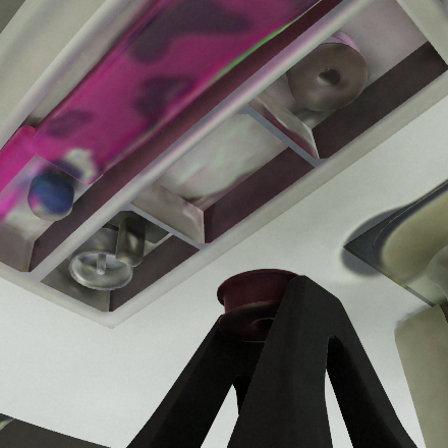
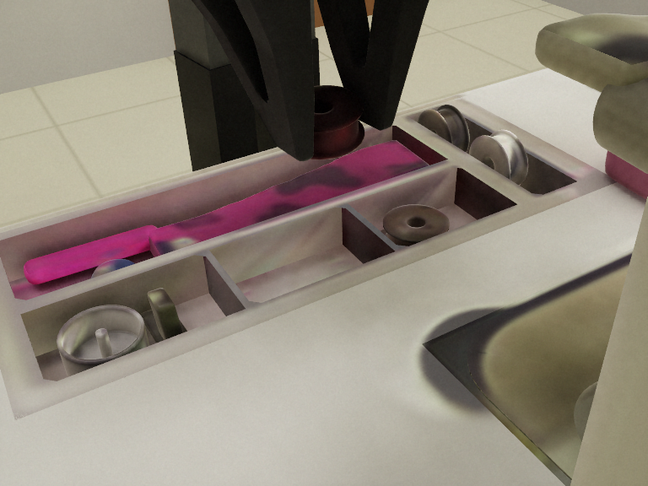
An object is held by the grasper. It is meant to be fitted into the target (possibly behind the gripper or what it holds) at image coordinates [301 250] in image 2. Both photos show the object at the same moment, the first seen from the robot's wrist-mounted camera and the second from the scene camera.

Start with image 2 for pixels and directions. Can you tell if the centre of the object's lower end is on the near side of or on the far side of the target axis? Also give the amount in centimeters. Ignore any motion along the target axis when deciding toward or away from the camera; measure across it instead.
Near side, 0.14 cm
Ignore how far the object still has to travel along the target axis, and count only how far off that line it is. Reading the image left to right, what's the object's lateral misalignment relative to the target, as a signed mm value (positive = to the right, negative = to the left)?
+7.4 mm
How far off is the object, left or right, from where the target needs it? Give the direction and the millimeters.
7.4 mm right
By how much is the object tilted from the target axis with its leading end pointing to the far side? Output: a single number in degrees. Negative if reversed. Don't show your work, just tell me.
6.5
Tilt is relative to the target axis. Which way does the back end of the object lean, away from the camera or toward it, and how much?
Toward the camera, 6.5 degrees.
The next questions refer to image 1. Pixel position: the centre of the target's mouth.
(220, 185)
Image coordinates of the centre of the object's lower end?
(261, 291)
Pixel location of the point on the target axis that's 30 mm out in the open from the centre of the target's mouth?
(227, 273)
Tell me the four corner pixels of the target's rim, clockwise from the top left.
(129, 202), (241, 107), (315, 167), (204, 247)
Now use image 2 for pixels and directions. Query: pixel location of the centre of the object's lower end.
(323, 136)
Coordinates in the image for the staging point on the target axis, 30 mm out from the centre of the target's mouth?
(295, 156)
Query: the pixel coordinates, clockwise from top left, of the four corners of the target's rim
(208, 249), (341, 204), (395, 251), (252, 306)
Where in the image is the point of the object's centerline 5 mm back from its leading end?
(322, 119)
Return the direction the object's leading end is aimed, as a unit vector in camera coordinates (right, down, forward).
[0.07, 0.74, 0.67]
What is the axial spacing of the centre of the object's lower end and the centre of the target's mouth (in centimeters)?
3.61 cm
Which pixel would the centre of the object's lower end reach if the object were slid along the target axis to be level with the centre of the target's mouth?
(328, 252)
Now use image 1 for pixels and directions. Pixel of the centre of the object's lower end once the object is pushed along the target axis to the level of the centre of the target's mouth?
(247, 182)
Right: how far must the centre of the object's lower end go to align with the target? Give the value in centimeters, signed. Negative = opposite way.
-0.75
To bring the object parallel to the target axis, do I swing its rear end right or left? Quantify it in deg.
Right, 1.1°
